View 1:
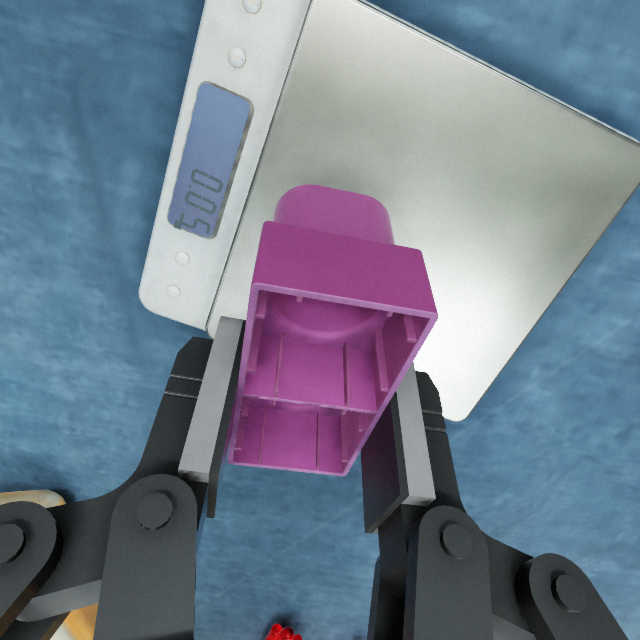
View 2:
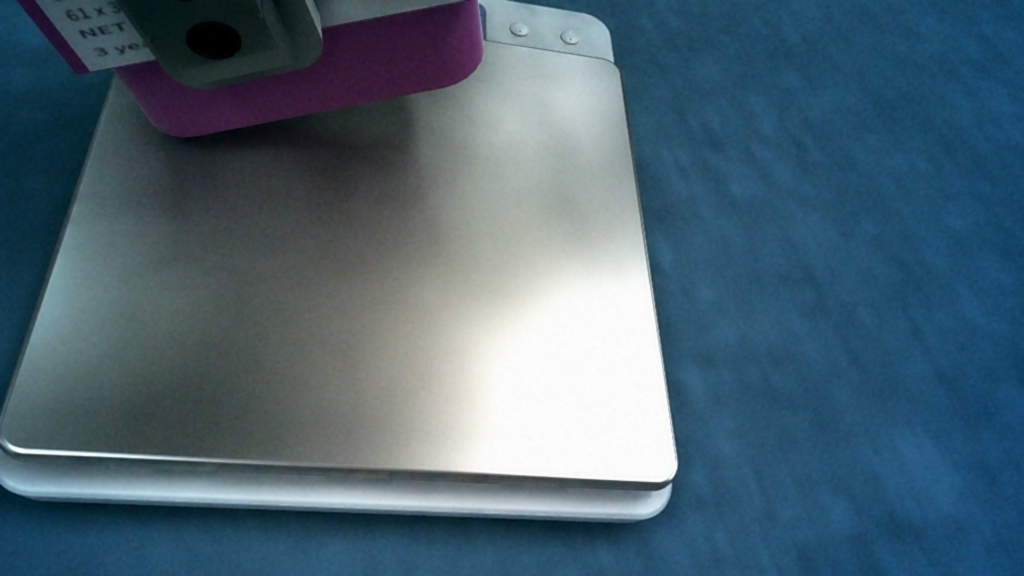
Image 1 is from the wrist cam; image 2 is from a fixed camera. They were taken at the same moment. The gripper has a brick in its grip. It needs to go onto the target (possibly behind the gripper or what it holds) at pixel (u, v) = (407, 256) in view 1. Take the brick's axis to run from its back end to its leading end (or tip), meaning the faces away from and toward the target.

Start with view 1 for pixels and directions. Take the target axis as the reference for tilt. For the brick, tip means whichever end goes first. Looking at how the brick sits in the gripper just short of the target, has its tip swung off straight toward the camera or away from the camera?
Its tip has swung 16.7° toward the camera.
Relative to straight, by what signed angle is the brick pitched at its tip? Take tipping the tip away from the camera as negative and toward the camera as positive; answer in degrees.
+16.7°
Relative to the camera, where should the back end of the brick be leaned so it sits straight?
Toward the camera
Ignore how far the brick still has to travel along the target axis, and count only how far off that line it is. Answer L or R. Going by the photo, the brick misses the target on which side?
L
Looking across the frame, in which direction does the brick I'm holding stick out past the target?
To the left.
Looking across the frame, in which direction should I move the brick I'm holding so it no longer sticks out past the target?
To the right.
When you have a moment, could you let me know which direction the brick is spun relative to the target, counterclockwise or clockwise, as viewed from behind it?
Counterclockwise
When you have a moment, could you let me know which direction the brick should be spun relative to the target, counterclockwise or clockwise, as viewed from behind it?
Clockwise
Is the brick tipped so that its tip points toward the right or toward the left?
Its tip points toward the right.
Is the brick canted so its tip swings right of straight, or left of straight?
Right
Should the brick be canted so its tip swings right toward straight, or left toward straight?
Left
